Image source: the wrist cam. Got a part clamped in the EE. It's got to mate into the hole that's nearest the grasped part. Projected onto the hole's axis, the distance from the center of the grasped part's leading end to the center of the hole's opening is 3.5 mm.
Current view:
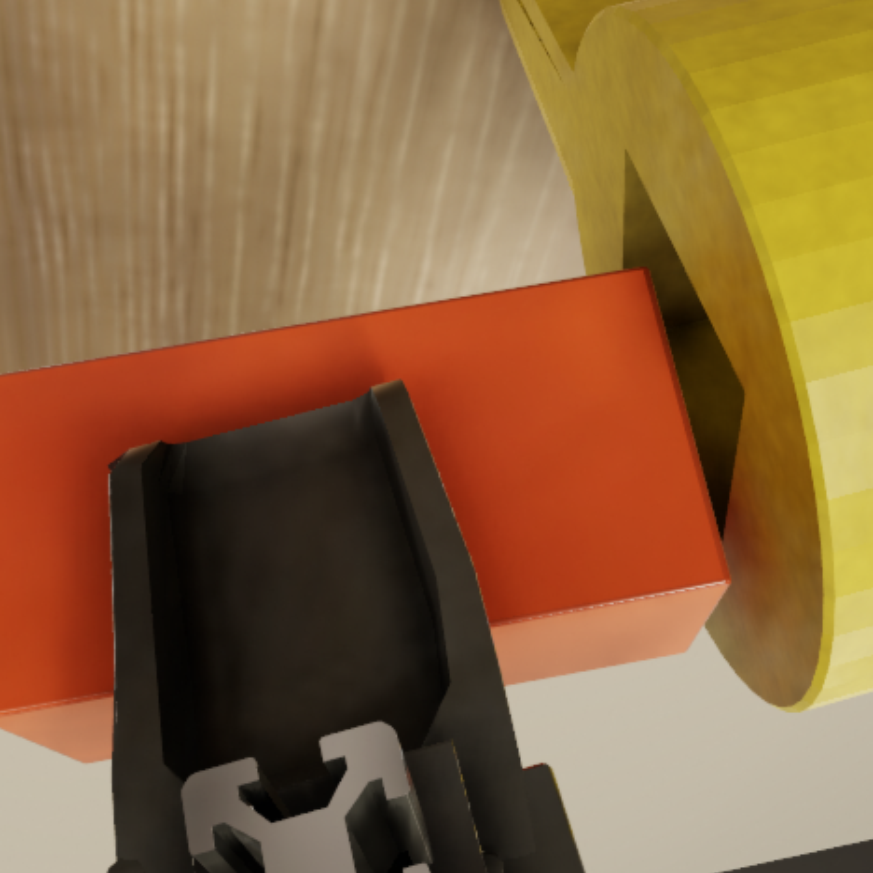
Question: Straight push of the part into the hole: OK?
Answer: Not yet. Swing the part's tail end 5° down in the image and 2° closer to the camera, pivoting on its leading end. Roll it 14° counterclockwise, as seen from its tail end. Move the part 9.7 mm up in the image and 1.9 mm farther from the camera. Then guide it straight in.
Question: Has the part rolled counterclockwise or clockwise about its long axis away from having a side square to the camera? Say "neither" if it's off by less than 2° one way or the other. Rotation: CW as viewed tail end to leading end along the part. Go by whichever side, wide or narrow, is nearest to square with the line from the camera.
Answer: counterclockwise
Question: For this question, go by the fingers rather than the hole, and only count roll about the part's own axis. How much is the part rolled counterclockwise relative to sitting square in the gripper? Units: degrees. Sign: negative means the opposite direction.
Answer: -9
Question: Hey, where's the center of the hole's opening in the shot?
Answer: (672, 362)
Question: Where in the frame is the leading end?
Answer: (670, 469)
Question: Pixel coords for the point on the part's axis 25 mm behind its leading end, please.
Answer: (407, 516)
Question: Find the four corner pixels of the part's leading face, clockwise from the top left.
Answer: (649, 261), (734, 582), (688, 655), (623, 387)
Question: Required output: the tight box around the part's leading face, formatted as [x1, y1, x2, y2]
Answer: [623, 261, 734, 655]
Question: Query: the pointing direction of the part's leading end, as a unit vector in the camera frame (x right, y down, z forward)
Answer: [0.98, -0.17, 0.05]
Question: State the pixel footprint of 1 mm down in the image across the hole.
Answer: 10.4
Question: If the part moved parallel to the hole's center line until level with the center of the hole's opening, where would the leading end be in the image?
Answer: (705, 460)
